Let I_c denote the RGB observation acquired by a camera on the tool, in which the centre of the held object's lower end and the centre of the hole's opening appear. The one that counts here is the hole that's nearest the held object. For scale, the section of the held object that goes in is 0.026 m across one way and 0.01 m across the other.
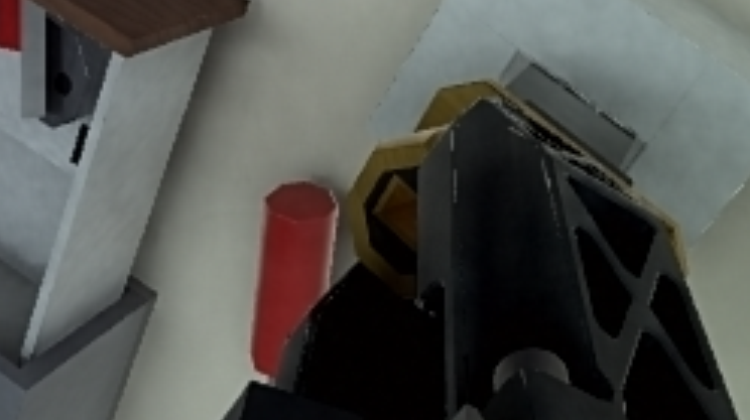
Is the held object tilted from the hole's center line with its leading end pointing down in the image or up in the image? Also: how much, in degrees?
down, 10 degrees
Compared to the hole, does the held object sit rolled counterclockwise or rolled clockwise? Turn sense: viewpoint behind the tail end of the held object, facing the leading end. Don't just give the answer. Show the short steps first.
Across its leading end, its midline runs from (515, 117) to (623, 203)
Matched to the hole, that would run from (517, 114) to (621, 205)
So it's rolled about 3° counterclockwise
=> counterclockwise
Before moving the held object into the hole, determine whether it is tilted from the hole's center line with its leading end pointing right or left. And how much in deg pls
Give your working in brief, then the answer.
Leading end at (567, 159)
50 mm back along its center line: (435, 210)
If it were straight, that would be at (481, 283)
The difference has a component of 50.0 px left
At about 6.8 px/mm, that's 50.0 / 6.8 = 7.4 mm
Its tail end leans asin(7.4 / 50) = 9° that way, so its leading end points right
=> right, 9 degrees
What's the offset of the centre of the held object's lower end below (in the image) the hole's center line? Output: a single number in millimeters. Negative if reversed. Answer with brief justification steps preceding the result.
Leading end at (567, 159), hole at (562, 123)
Gap along the axis ≈ 5.9 mm
Pushed straight in, it lands at (574, 148)
Its miss has a component of 23.4 px down in the image
Scale that way ≈ 4.91 px/mm
Offset = 23.4 / 4.91 = 4.8 mm
=> 4.8
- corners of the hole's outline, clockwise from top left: (518, 50), (647, 143), (606, 197), (481, 104)
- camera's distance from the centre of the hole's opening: 18.3 cm
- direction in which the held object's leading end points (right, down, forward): [0.47, 0.01, 0.88]
